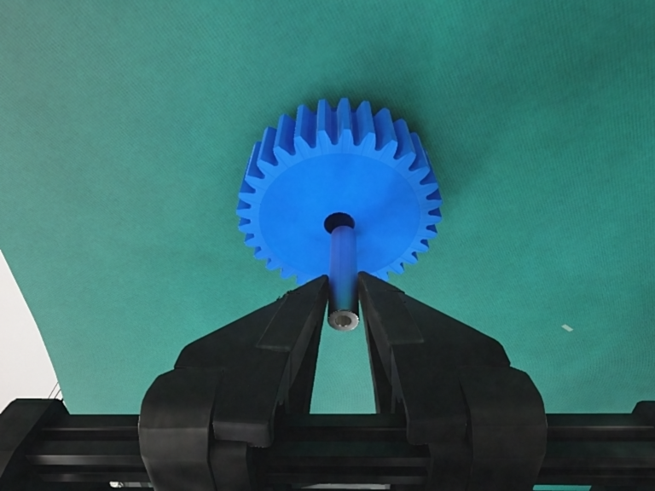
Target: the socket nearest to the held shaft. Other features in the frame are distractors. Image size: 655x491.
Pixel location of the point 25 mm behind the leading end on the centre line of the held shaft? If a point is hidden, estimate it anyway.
(343, 270)
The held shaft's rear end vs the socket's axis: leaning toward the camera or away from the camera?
toward
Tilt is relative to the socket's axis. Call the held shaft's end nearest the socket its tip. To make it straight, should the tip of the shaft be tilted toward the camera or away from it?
The tip should be tilted 5° toward the camera.
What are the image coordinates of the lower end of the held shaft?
(343, 235)
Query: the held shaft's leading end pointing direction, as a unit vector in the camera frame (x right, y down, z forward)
[0.03, -0.62, 0.79]
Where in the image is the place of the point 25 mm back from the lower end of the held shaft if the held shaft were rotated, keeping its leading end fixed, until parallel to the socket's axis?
(345, 273)
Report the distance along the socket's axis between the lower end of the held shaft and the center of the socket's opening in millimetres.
4.0 mm
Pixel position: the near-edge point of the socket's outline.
(338, 213)
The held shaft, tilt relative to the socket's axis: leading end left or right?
right
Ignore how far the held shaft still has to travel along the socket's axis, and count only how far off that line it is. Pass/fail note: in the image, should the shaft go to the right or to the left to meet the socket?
To the left
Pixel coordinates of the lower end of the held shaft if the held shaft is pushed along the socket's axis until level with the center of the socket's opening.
(343, 230)
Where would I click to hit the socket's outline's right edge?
(353, 223)
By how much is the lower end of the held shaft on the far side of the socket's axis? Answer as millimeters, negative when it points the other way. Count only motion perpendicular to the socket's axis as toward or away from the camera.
+3.6
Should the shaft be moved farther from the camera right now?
No
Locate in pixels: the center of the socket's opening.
(339, 224)
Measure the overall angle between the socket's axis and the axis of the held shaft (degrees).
5
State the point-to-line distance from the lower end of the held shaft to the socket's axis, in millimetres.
4.1
